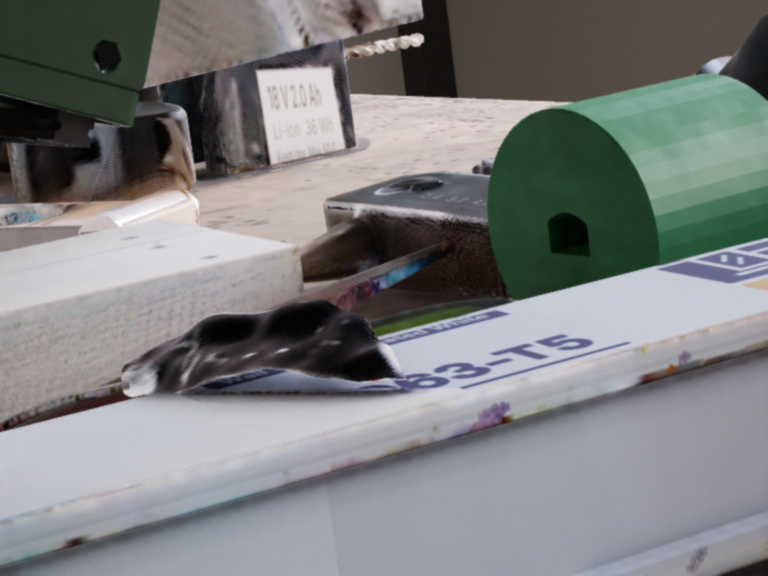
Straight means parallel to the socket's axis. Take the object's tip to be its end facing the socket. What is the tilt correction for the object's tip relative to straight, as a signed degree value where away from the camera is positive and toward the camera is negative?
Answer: +1.6°
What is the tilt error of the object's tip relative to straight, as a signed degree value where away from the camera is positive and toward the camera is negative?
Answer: -1.6°
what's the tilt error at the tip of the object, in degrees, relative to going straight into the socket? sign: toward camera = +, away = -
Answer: +1.6°
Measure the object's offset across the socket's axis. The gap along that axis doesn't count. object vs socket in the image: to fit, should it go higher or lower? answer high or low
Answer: low
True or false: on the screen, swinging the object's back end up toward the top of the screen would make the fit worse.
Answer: False
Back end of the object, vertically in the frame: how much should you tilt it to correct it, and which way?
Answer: 7.3°, up
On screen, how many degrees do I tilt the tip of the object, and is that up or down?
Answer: 7.3°, down
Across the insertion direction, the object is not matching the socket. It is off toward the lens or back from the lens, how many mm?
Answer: Back from the lens, 6.9 mm.
